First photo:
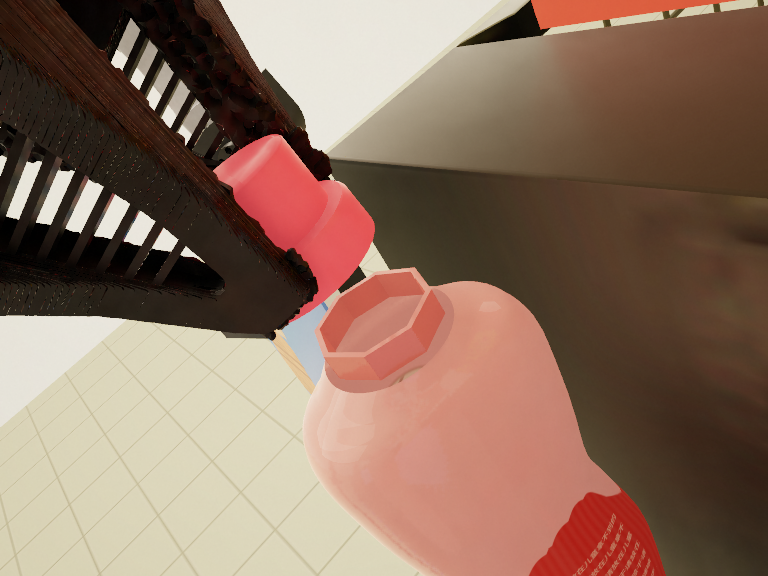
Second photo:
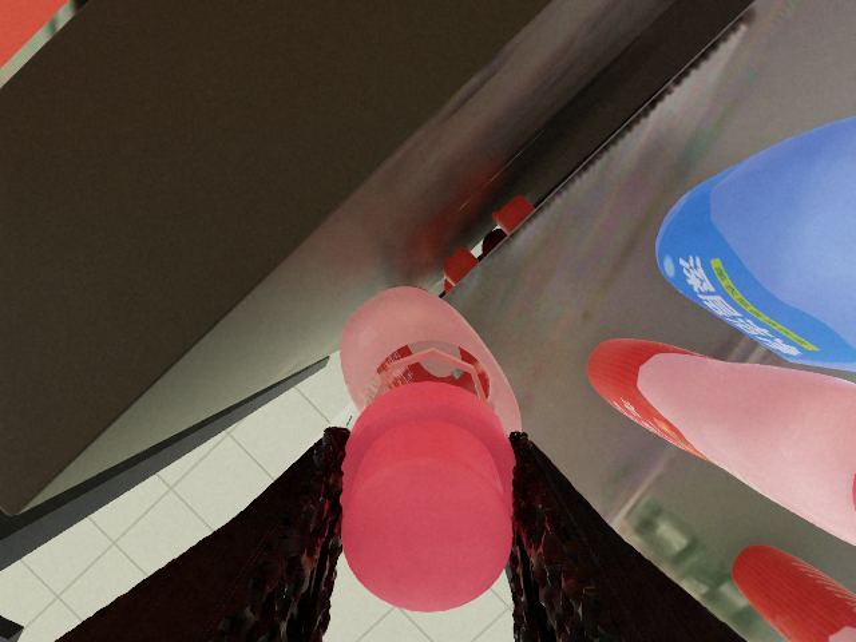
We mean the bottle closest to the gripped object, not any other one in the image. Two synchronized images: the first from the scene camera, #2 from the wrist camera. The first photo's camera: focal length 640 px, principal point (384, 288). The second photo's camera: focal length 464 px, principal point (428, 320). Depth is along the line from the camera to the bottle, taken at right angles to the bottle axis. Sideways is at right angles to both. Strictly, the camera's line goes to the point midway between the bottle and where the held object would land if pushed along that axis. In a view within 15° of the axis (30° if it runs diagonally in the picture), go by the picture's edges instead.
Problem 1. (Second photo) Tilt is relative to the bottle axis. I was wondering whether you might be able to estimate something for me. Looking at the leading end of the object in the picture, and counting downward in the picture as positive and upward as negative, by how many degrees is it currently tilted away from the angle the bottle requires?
-6.7°
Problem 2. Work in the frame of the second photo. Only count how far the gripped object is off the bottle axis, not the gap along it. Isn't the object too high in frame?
No
